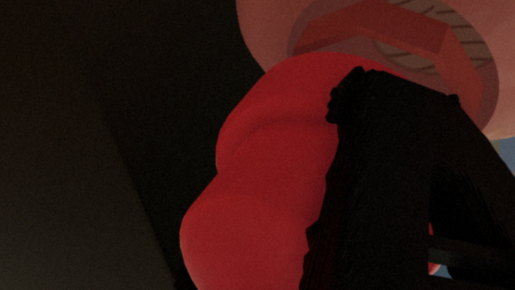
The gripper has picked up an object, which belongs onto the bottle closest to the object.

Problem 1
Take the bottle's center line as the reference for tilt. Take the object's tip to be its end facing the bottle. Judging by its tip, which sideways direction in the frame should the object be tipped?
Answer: Left
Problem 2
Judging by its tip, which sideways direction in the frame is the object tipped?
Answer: Right
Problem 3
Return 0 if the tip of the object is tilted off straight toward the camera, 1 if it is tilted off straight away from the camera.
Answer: 1
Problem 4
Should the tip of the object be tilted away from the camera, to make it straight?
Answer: No
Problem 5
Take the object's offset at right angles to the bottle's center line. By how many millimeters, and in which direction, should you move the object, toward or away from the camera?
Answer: 4.6 mm toward the camera
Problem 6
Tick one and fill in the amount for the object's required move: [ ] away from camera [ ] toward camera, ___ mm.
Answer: Toward camera, 4.6 mm
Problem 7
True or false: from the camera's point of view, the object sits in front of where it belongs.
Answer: False
